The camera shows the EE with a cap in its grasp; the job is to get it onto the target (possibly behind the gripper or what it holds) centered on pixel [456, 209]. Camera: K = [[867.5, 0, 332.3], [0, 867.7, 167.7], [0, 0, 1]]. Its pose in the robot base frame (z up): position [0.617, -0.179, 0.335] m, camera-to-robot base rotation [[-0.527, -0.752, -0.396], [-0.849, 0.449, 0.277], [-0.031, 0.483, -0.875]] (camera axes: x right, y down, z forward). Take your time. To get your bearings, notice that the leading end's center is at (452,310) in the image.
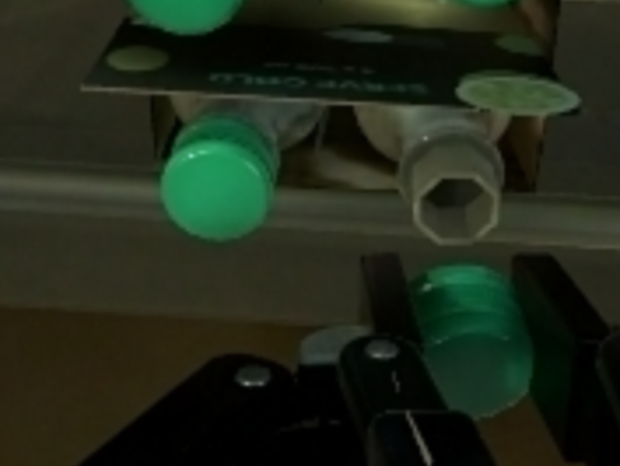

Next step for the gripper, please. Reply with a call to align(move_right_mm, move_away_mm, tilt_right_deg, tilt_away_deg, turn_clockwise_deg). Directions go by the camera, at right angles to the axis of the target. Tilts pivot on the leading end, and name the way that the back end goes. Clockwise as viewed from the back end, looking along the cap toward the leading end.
align(4.0, -0.4, -3, -9, 0)

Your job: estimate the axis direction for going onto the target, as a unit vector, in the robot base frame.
[0.00, 0.00, -1.00]

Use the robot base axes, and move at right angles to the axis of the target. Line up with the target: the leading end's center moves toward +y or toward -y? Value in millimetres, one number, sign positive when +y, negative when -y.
-3.9

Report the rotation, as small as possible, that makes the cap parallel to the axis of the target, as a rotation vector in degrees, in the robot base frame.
[1, 10, 0]

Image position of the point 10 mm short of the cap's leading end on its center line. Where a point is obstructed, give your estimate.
(461,350)

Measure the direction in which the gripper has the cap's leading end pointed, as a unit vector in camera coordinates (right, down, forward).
[-0.04, -0.61, 0.79]

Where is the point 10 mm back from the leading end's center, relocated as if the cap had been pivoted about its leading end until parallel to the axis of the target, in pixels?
(457,344)

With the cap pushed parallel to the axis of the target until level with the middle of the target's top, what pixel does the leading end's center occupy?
(438,213)
